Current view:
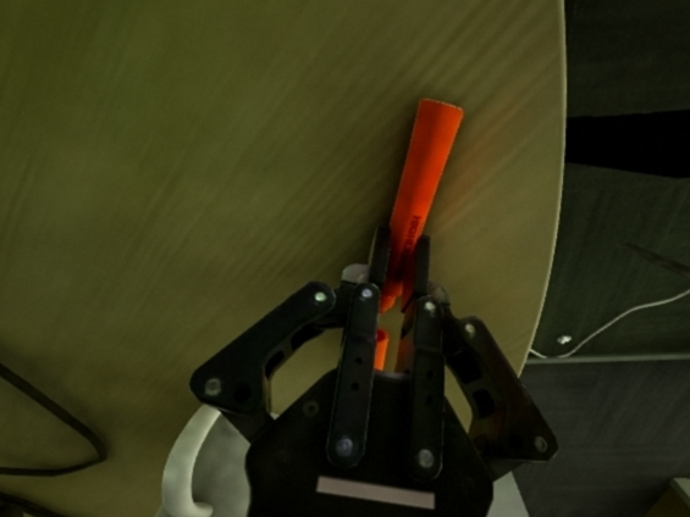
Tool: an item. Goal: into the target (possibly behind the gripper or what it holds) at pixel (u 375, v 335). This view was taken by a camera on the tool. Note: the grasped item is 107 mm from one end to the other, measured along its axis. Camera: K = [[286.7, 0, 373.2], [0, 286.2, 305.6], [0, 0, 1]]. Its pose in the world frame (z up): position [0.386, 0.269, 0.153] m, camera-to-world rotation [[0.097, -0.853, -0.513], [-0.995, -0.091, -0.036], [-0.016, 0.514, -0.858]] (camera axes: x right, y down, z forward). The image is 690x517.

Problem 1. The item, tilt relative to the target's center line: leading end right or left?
Left
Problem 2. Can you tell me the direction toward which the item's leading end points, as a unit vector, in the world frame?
[-0.99, 0.13, -0.04]
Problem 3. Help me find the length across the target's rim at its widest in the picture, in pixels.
19 px
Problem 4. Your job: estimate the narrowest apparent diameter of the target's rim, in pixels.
12 px
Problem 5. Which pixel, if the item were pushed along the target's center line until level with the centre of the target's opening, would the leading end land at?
(376, 333)
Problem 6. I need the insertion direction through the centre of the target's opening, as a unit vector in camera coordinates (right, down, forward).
[-0.12, 0.85, 0.52]
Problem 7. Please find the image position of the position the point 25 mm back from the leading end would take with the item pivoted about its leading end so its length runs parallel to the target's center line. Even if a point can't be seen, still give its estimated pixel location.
(385, 277)
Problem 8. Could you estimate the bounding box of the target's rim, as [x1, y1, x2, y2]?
[366, 329, 385, 341]
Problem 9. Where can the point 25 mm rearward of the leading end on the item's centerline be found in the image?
(390, 278)
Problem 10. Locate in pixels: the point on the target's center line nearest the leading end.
(378, 315)
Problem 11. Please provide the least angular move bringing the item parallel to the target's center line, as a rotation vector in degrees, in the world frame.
[0, 2, 7]
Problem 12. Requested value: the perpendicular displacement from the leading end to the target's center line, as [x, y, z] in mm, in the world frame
[0.0, 0.5, 1.5]
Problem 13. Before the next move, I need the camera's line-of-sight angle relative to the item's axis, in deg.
56.3°
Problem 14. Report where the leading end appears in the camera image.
(379, 314)
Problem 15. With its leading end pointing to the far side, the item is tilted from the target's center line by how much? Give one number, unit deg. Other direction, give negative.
+1.1
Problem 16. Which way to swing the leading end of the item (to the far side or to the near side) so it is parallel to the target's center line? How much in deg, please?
Near side, 1.1°
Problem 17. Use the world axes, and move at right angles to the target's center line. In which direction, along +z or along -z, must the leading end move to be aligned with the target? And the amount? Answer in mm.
+z, 1.5 mm
